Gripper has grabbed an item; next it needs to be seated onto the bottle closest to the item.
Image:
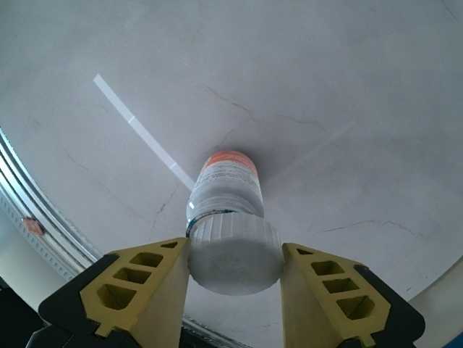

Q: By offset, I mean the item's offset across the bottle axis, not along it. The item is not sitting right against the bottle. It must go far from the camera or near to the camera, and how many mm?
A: Near to the camera, by 2.2 mm.
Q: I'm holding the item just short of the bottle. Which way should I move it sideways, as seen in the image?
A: Left.
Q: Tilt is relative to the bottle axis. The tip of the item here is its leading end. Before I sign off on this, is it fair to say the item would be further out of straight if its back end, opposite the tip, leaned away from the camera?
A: Yes
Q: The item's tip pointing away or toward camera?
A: toward
